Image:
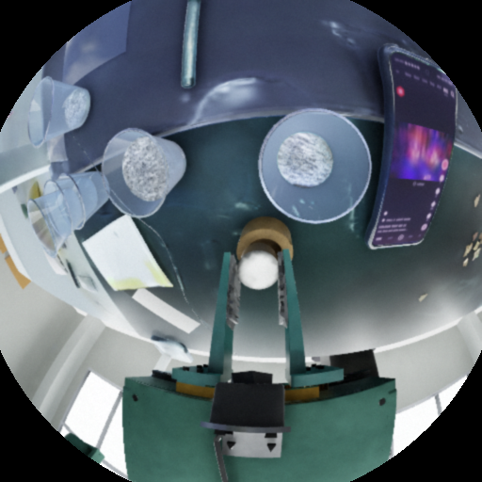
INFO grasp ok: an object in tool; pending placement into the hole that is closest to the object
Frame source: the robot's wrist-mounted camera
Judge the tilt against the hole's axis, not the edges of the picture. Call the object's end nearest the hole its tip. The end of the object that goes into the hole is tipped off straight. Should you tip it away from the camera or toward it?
toward
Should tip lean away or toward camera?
toward
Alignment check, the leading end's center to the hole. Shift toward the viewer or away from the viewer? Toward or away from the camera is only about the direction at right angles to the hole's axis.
Toward
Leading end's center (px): x=259, y=258
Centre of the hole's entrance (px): x=264, y=254
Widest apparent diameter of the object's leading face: 35 px
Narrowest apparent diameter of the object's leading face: 32 px
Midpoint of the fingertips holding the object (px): x=257, y=260
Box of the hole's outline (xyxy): [246, 238, 282, 268]
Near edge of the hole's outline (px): x=266, y=238
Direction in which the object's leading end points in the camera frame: [0.12, -0.31, 0.94]
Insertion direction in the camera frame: [0.16, -0.50, 0.85]
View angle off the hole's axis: 35°
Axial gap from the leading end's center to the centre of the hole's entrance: 4.5 mm
